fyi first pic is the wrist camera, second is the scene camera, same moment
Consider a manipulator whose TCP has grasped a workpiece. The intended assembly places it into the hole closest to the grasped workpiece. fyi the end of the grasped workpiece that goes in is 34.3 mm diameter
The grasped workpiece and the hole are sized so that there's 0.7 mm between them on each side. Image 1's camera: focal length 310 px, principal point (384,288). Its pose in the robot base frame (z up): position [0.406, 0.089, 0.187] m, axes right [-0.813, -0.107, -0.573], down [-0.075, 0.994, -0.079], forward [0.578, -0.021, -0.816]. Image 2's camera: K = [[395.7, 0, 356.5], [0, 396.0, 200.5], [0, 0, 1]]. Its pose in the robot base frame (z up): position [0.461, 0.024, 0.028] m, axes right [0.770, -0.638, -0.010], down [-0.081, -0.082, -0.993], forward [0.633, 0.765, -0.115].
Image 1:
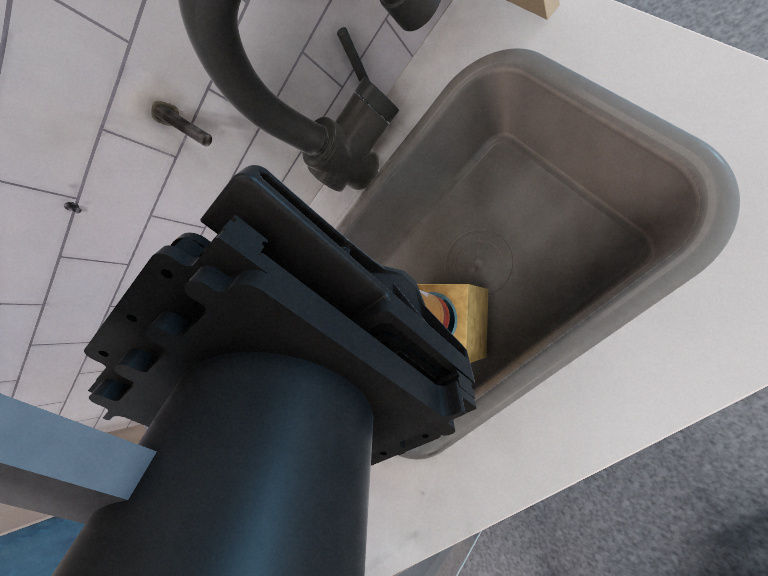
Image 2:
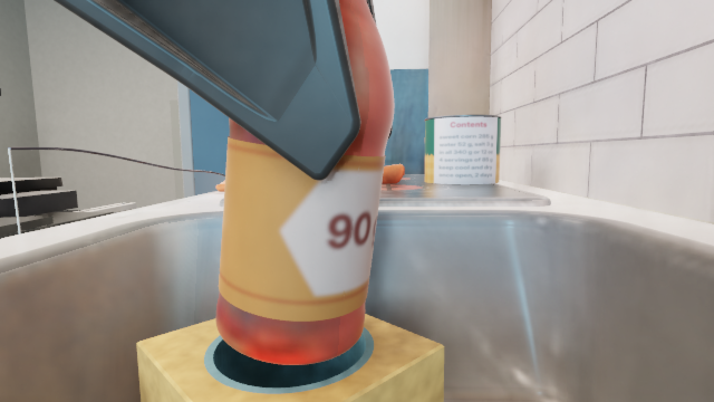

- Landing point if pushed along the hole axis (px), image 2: (291,344)
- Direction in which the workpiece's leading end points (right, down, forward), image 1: [0.60, 0.21, 0.77]
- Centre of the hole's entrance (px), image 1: (431,319)
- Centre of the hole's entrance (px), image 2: (291,344)
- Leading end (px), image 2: (291,326)
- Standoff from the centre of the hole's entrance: 4 mm
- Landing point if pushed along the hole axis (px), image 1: (431,319)
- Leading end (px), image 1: (428,319)
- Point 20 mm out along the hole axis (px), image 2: (289,262)

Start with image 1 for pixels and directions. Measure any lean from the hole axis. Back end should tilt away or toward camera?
toward

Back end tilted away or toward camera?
away
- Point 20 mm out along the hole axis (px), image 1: (418,319)

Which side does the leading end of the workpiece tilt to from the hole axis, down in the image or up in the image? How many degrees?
Down, 8 degrees

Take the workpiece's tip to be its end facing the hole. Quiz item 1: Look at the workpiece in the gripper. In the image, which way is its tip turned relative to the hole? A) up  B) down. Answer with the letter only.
B
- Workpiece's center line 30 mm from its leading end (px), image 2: (303,203)
